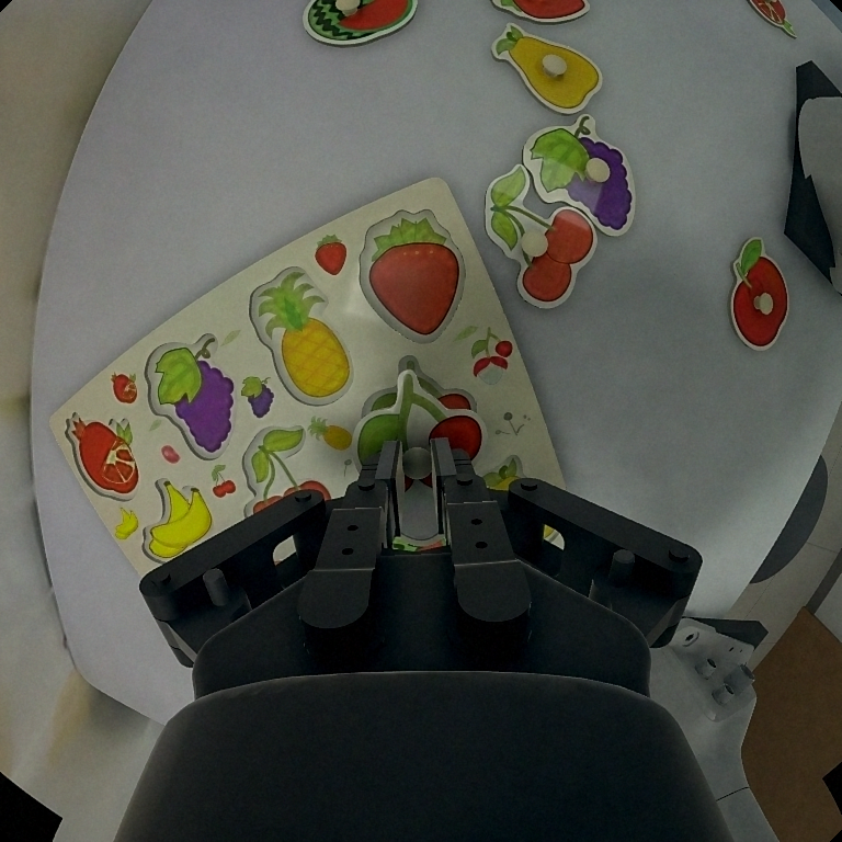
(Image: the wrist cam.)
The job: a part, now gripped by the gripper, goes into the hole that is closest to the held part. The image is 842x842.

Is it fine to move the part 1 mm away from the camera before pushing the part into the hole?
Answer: Not yet. That move goes the wrong way. Tilt the part's tail end 5.9° away from the camera, pivoting on its leading end. Move the part 1 mm towards the camera. Then guide it straight in.

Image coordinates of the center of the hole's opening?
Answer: (415, 435)

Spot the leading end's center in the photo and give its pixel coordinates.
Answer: (414, 462)

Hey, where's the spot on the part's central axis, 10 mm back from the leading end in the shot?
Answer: (413, 469)

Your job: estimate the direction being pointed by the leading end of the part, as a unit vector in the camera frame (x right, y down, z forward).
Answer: [0.00, -0.19, 0.98]

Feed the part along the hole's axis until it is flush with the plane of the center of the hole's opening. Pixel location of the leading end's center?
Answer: (414, 436)
